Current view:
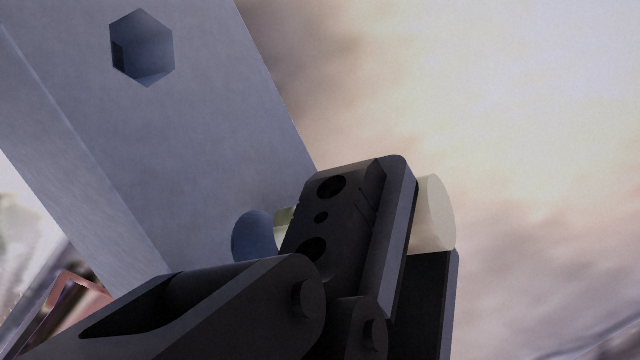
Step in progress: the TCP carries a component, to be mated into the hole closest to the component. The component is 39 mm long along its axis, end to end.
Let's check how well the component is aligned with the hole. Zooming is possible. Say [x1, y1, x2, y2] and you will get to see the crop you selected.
[170, 10, 520, 360]
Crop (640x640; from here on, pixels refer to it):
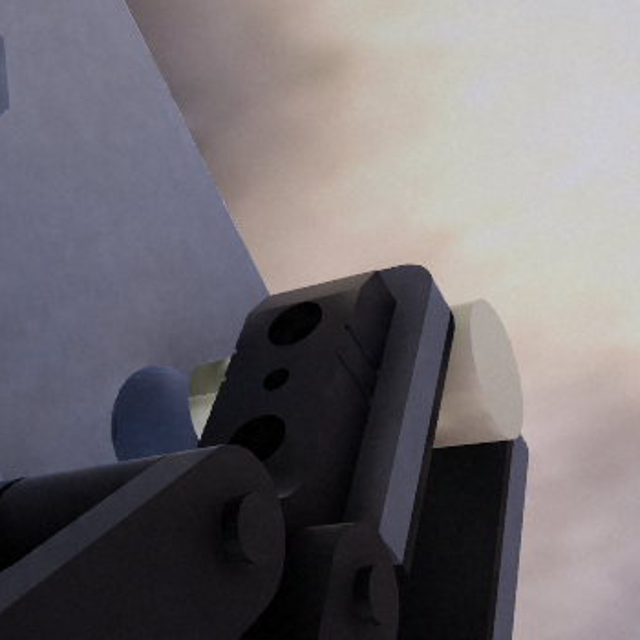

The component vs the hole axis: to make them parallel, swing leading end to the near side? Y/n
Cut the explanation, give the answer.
No

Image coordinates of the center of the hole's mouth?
(165, 433)

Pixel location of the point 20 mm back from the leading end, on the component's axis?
(353, 394)

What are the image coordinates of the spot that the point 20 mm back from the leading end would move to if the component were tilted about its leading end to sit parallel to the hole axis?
(332, 426)

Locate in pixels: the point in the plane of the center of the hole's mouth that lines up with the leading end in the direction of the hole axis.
(167, 410)
